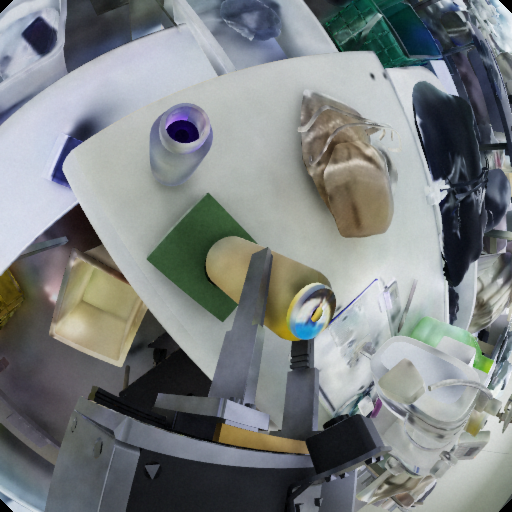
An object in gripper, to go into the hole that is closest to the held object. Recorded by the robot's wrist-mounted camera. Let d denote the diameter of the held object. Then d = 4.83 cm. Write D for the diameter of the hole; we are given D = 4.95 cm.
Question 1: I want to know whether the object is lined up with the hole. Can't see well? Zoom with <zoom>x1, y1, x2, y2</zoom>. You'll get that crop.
<zoom>150, 150, 330, 330</zoom>
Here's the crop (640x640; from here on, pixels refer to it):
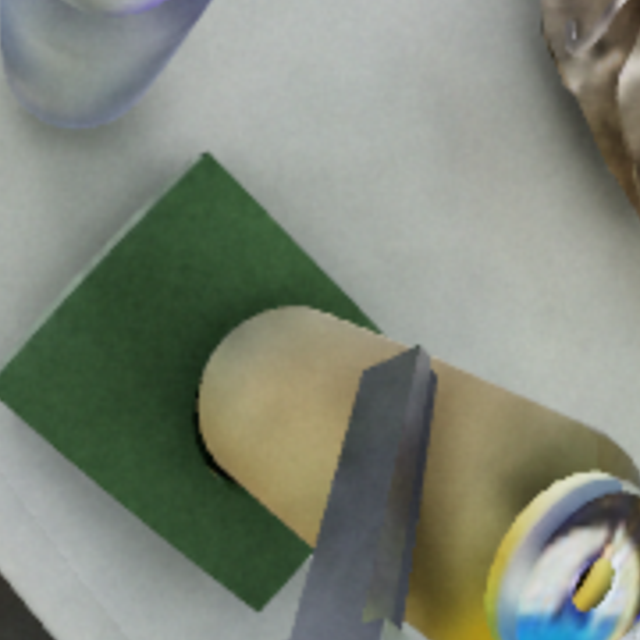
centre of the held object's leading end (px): [281, 395]
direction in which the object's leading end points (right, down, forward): [-0.51, -0.24, 0.83]
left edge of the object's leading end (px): [196, 406]
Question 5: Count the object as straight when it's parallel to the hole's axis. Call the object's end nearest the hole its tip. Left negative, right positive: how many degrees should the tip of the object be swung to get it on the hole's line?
8°
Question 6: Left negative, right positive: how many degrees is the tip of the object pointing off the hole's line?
-8°
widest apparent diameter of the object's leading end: 178 px
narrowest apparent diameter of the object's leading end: 156 px
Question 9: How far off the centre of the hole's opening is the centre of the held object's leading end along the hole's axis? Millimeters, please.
Hard to tell from this far: roughly 0 to 9 mm. A closer look would help.
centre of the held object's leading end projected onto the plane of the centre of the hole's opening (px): [276, 392]
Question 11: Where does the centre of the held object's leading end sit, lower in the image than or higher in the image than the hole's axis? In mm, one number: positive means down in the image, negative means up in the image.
-6.2
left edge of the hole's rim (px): [192, 422]
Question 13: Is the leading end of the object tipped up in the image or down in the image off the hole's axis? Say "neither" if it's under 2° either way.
up
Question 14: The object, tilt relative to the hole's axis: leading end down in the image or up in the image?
up
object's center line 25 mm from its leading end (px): [325, 422]
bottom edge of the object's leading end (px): [280, 479]
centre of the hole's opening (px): [284, 414]
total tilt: 10°
